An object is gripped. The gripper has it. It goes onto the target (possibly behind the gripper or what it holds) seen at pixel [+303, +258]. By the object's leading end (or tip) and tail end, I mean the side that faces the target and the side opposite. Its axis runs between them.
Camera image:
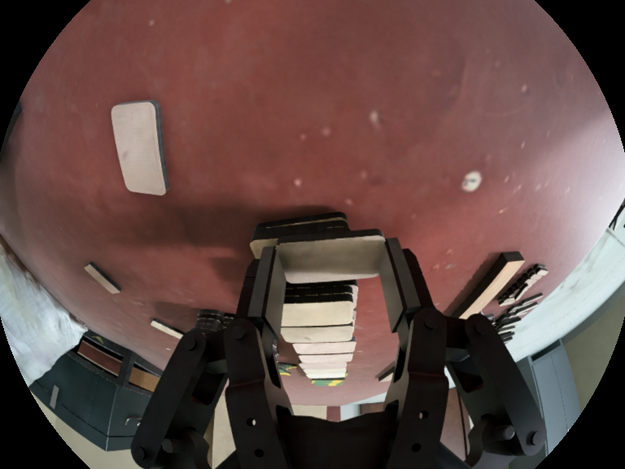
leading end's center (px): (331, 254)
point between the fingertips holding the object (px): (331, 262)
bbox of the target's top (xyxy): [247, 232, 353, 278]
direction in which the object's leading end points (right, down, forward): [0.02, -0.66, 0.75]
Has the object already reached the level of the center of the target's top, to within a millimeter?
yes
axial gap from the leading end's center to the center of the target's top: 0.5 mm
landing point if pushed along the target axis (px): (331, 254)
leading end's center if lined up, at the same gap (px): (303, 259)
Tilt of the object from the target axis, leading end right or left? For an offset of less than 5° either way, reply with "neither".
neither
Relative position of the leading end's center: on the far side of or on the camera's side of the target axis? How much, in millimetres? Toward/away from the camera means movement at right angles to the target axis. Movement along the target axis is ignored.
3.2 mm to the camera's side
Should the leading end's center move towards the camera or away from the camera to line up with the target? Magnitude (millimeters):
3.2 mm away
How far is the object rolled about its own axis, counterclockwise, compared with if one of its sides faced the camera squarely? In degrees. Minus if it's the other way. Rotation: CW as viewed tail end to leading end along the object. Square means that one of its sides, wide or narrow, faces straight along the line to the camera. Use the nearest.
2
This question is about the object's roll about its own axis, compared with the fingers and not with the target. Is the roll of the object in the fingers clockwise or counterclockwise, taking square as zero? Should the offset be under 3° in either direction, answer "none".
none
